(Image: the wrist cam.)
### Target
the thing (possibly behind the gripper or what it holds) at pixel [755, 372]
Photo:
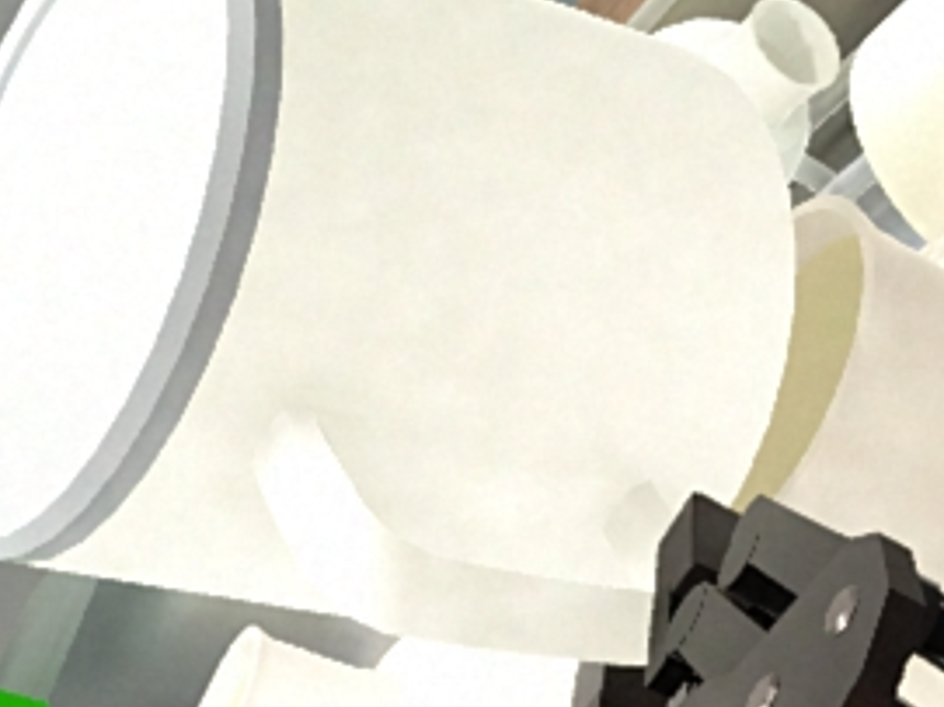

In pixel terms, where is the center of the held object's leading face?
x=574, y=331
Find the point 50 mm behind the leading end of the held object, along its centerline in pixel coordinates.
x=259, y=252
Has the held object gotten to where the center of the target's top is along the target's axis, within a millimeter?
No
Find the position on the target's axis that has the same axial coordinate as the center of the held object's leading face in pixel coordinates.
x=595, y=299
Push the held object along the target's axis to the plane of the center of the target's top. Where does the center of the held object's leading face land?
x=734, y=402
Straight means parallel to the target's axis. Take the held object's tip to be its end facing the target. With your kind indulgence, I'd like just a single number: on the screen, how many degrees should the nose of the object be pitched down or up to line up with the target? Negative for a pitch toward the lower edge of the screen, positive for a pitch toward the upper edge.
-8°
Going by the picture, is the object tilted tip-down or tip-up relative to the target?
tip-up
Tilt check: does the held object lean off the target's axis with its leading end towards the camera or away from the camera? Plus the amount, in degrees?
Away, 20°
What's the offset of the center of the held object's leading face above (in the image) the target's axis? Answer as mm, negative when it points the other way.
-6
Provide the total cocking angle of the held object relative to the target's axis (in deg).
21°
